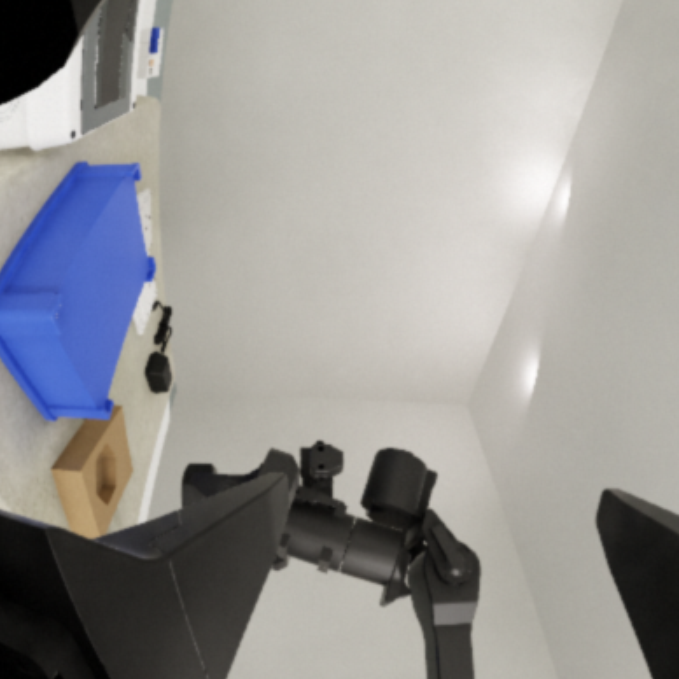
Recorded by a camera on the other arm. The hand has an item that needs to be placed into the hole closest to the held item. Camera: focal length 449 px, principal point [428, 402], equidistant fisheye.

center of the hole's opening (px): [106, 474]
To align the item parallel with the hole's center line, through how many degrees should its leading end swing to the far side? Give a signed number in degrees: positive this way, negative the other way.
-1
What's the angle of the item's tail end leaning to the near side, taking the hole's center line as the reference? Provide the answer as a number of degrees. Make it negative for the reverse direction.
1
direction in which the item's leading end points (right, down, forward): [-0.96, -0.02, -0.30]
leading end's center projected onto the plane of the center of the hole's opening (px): [103, 487]
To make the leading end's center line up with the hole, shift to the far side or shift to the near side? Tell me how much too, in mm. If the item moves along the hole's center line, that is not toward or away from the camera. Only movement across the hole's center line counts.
Unclear from this view: somewhere between 9.0 mm to the near side and 12.0 mm to the far side. I'd look again from closer, or from another side.
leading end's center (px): [187, 494]
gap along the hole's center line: 92.9 mm
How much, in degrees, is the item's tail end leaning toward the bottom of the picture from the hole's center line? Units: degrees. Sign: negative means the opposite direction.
-2
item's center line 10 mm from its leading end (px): [196, 494]
